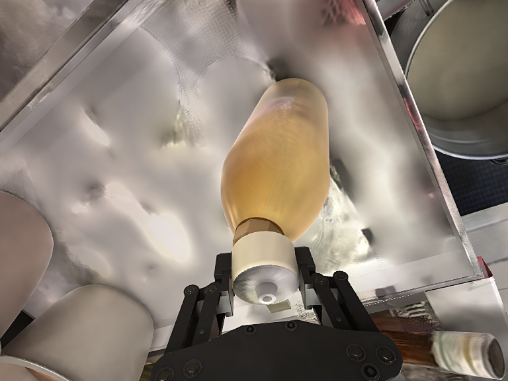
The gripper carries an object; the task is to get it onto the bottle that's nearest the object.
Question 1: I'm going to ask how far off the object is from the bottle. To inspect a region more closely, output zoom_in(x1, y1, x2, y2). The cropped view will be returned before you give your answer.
zoom_in(200, 210, 330, 340)
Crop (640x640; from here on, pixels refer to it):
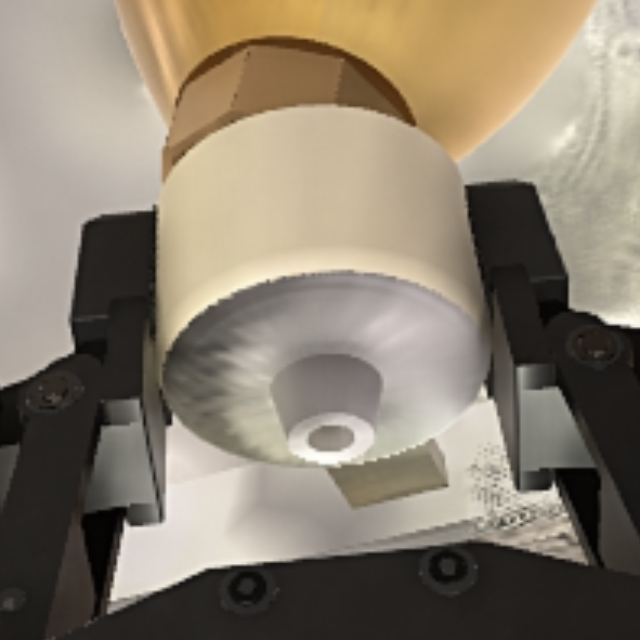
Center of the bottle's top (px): [275, 206]
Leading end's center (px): [311, 208]
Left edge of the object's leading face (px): [156, 197]
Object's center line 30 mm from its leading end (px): [329, 430]
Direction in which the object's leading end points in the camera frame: [-0.04, -0.60, 0.80]
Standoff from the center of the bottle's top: 6 mm
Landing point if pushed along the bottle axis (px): [318, 174]
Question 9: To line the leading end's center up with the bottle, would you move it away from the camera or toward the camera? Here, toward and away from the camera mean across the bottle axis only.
Away
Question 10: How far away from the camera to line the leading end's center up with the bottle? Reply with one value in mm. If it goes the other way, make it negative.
+7
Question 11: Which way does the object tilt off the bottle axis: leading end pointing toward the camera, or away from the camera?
Toward
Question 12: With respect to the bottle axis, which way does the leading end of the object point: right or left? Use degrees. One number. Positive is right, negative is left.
-13.0
